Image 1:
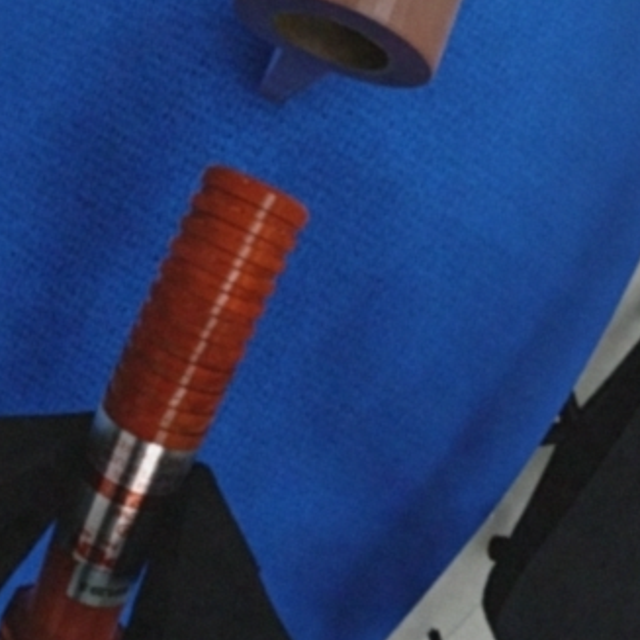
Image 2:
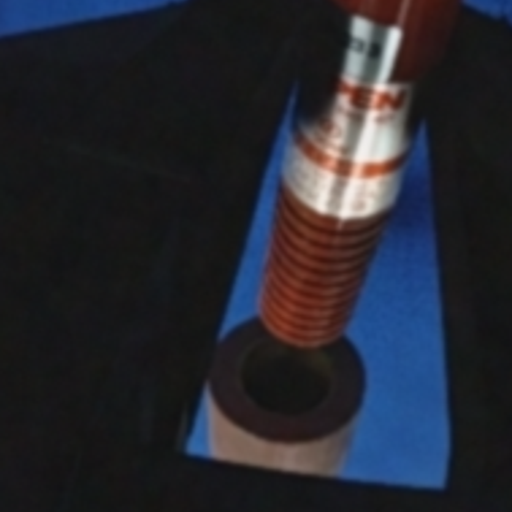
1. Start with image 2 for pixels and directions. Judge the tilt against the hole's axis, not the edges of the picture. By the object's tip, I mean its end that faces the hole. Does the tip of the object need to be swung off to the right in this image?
Yes.
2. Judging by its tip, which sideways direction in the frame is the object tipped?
Left
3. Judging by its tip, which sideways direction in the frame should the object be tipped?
Right
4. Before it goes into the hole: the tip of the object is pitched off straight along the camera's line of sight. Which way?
Away from the lens
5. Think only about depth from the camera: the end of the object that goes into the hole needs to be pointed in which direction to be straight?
Toward the camera
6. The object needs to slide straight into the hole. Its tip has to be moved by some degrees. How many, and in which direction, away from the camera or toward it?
5 degrees, toward the camera.
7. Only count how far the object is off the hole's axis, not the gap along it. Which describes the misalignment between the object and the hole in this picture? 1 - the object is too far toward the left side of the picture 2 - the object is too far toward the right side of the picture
2
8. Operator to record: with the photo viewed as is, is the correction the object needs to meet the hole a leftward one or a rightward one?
Leftward
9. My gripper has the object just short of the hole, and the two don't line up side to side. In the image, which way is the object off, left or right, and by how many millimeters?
Right, 1.9 mm
